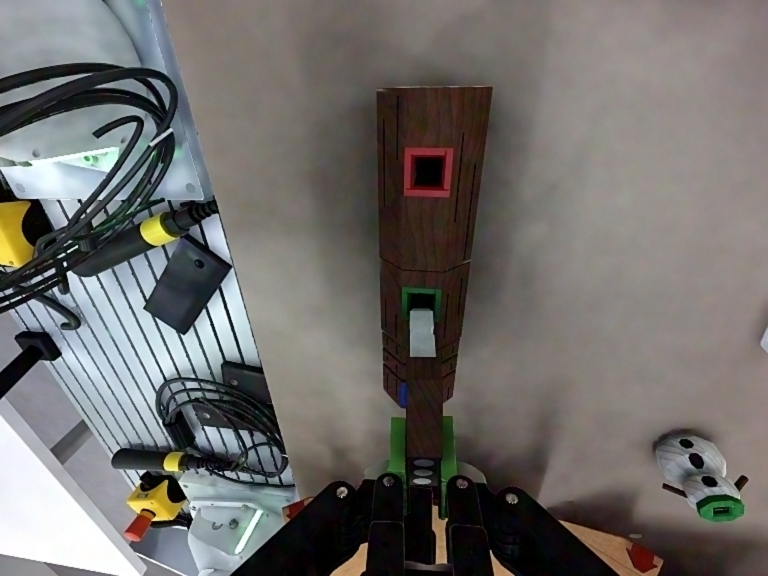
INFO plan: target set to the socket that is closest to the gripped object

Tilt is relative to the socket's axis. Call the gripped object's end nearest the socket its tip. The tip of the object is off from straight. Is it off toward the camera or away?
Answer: toward

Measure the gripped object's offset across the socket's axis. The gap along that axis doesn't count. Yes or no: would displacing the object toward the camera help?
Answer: Yes

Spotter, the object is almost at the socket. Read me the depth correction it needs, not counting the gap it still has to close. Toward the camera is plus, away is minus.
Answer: +4.5 mm

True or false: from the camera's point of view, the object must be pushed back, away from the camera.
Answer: False

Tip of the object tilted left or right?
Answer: Left

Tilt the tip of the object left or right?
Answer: Right

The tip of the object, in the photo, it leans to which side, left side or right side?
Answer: left
